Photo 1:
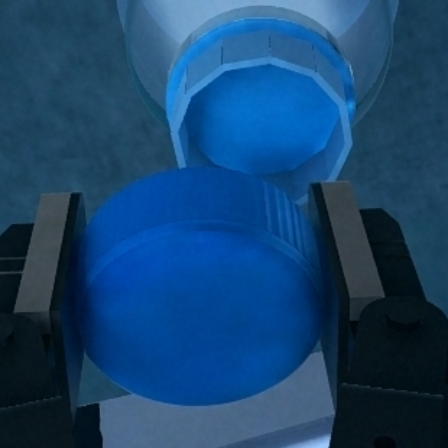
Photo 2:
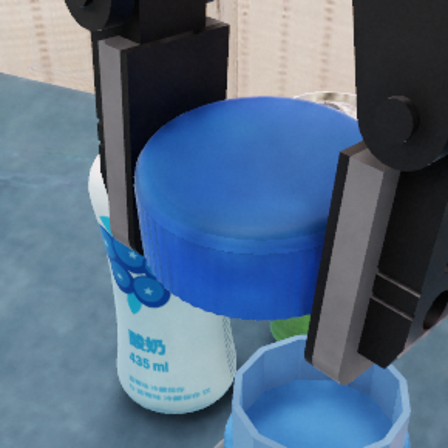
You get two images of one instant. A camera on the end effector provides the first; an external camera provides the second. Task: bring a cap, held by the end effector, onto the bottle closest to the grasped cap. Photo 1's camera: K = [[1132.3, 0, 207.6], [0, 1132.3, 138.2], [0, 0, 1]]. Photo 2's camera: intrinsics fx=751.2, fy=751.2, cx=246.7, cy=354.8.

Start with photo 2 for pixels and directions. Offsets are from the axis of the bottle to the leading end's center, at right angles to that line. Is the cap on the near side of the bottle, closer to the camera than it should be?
No
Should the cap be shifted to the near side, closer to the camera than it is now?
Yes
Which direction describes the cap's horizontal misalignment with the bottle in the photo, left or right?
Left
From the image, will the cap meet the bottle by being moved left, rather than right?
No
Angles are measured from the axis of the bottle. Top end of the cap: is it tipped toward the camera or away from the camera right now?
toward
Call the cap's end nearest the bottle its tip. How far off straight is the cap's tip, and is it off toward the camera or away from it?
6°, away from the camera
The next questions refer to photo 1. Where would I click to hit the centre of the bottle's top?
(261, 138)
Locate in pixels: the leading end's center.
(198, 261)
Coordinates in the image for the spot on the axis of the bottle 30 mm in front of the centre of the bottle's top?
(265, 229)
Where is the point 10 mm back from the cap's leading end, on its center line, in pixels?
(200, 303)
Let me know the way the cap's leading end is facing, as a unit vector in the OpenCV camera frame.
[-0.04, -0.58, 0.81]
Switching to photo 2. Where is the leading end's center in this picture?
(263, 236)
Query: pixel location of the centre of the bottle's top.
(320, 392)
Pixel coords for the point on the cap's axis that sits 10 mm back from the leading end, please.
(263, 186)
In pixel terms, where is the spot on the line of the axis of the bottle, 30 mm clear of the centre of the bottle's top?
(332, 264)
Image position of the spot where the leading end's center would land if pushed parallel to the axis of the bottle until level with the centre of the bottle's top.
(261, 376)
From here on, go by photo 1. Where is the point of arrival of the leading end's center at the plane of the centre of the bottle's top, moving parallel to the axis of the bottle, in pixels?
(202, 159)
